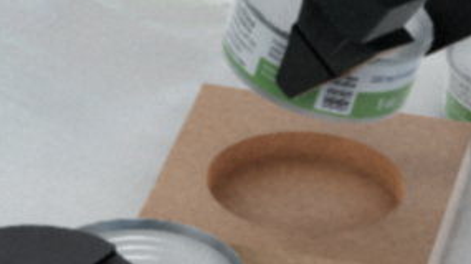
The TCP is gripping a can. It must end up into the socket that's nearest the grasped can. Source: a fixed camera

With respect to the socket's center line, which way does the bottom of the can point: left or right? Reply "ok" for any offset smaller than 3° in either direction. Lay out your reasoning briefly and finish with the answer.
Bottom at [312, 73]
10 mm back along its center line: [319, 54]
If it were straight, that would be at [314, 53]
The difference has a component of 5.7 px right
At about 2.36 px/mm, that's 5.7 / 2.36 = 2.4 mm
Its upper end leans asin(2.4 / 10) = 14° that way, so its bottom points left
Answer: left
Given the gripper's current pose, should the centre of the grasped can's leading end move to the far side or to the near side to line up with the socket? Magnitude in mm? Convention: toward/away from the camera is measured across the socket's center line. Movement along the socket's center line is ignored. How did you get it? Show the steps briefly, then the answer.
Bottom at [312, 73], socket at [305, 181]
Gap along the axis ≈ 43.9 mm
Pushed straight in, it lands at [307, 162]
Its miss has a component of 19.0 px to the far side
Scale that way ≈ 1.19 px/mm
Offset = 19.0 / 1.19 = 16.0 mm
Answer: near side, 16.0 mm
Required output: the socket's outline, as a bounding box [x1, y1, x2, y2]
[206, 131, 403, 233]
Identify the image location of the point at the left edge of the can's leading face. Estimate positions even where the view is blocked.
[221, 47]
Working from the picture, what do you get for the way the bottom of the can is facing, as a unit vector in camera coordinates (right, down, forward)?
[-0.30, 0.81, 0.50]
